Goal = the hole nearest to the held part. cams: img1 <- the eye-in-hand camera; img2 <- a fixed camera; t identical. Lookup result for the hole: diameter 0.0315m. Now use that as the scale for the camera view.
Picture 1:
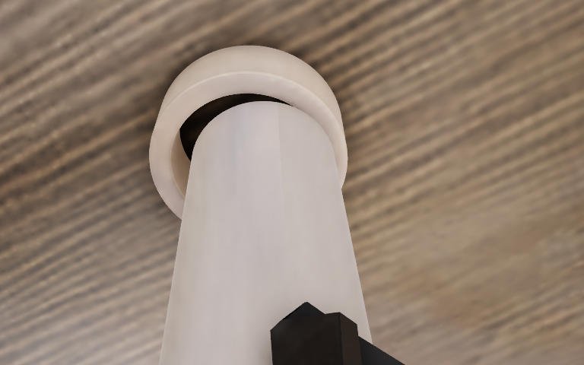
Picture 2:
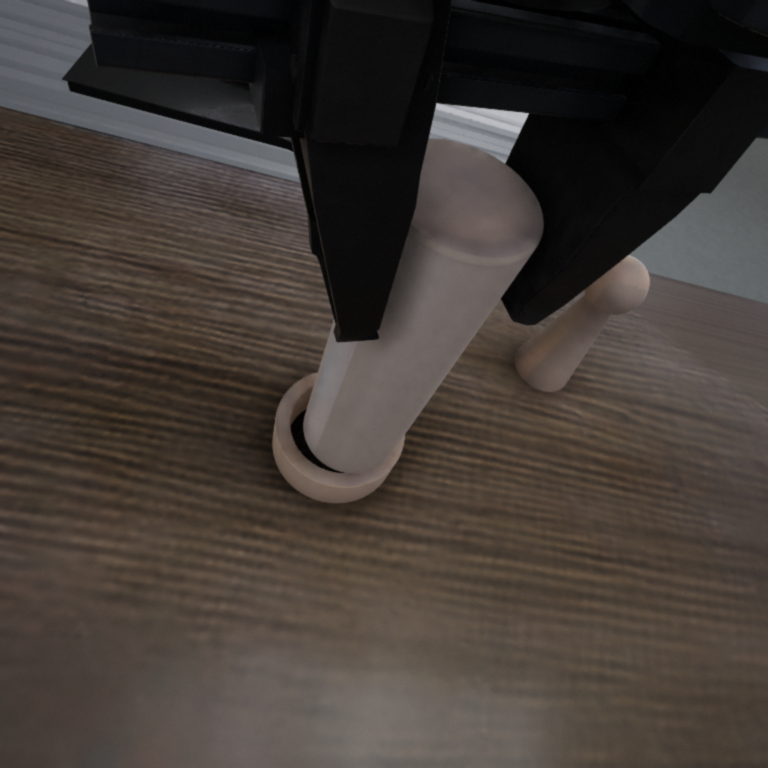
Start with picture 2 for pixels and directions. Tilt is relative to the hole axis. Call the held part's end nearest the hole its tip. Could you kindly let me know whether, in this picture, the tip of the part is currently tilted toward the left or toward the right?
The tip is tilted toward the left.
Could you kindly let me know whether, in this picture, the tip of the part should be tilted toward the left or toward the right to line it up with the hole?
The tip should be tilted toward the right.
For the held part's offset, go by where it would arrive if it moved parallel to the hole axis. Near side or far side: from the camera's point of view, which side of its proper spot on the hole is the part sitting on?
Near side
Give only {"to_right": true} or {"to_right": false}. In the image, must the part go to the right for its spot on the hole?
{"to_right": false}
